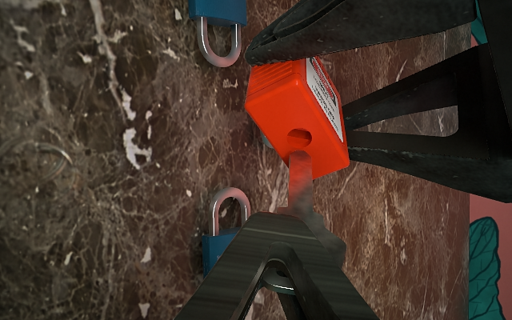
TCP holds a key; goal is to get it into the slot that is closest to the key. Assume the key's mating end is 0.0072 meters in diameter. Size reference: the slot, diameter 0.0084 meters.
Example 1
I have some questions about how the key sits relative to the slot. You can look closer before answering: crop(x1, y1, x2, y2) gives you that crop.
crop(230, 100, 350, 220)
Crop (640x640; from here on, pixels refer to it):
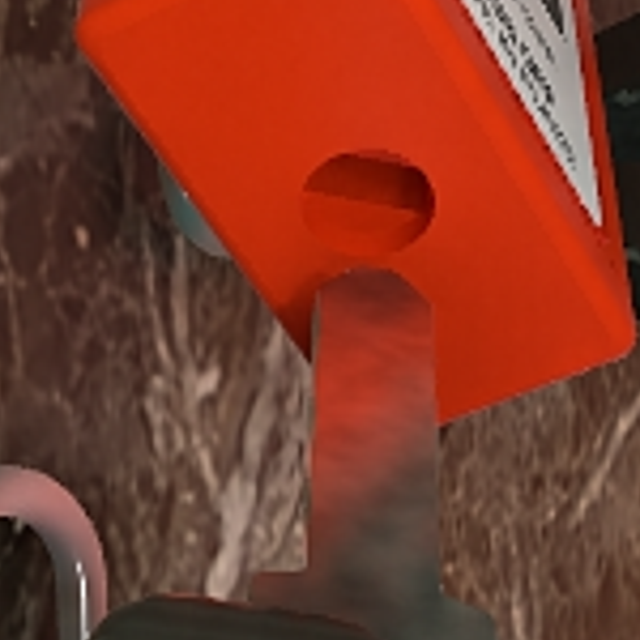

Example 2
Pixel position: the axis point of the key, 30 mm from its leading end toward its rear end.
x=370, y=611

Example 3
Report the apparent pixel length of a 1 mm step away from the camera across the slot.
12.9

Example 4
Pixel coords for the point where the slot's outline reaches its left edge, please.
x=299, y=204

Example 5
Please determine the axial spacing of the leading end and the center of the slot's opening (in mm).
1.6 mm

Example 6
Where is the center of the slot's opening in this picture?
x=367, y=204

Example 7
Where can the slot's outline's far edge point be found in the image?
x=367, y=257

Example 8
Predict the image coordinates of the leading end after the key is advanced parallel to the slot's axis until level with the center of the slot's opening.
x=374, y=264

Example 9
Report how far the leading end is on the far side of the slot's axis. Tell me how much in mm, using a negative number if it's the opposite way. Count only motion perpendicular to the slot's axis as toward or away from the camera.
4.8

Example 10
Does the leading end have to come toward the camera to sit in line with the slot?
Yes

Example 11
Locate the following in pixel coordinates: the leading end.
x=374, y=280

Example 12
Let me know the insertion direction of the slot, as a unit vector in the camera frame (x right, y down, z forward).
[0.08, -0.65, 0.76]

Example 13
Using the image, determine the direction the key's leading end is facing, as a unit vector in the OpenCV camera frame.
[0.09, -0.58, 0.81]

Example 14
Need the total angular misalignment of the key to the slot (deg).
5°
